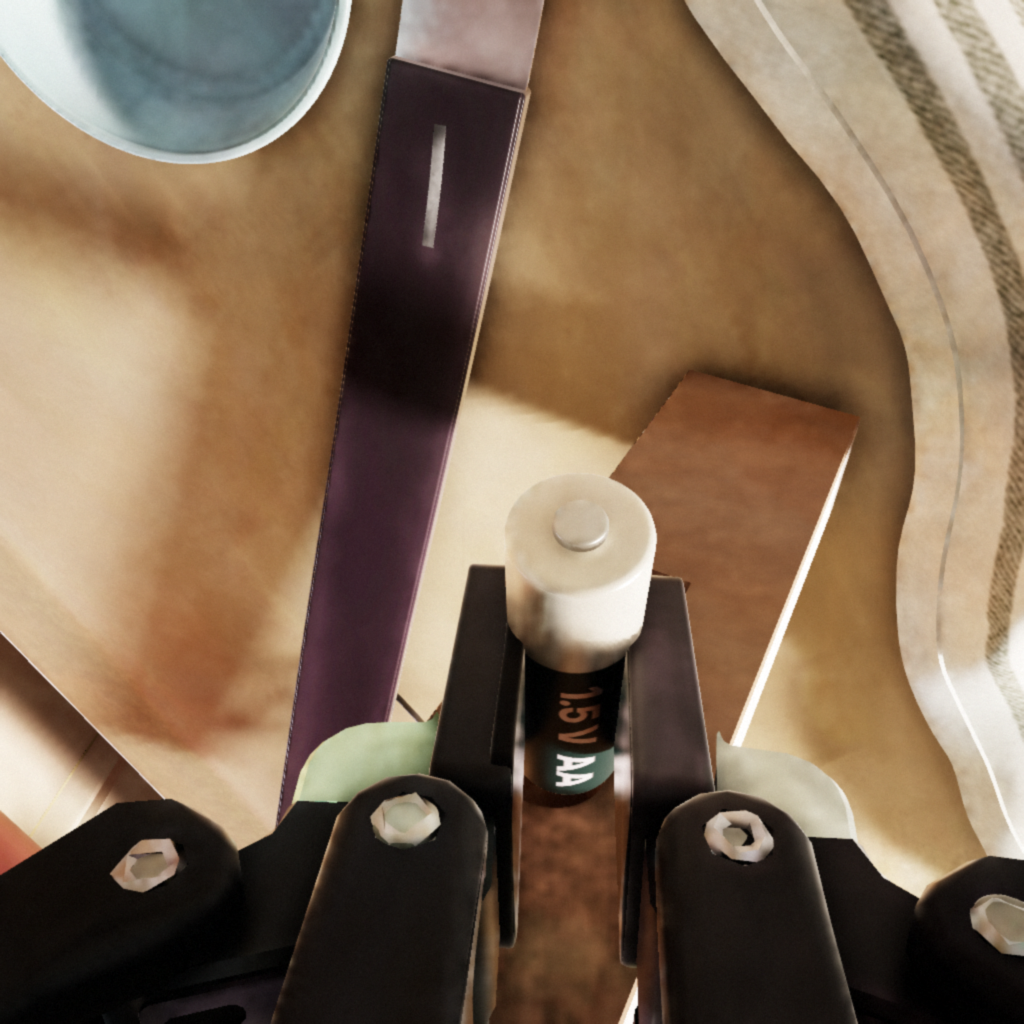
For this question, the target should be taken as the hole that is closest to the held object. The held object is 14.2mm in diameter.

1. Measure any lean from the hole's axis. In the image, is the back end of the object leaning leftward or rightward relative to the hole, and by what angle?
Leftward, 2.5°
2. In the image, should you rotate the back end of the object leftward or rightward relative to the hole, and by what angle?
Rightward, 2.5°
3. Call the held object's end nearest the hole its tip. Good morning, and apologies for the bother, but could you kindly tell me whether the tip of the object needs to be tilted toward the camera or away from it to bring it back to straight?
Toward
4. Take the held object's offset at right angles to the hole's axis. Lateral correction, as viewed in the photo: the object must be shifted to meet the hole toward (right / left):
Left
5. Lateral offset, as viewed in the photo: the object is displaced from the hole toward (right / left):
Right
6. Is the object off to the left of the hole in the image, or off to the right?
It's off to the right.
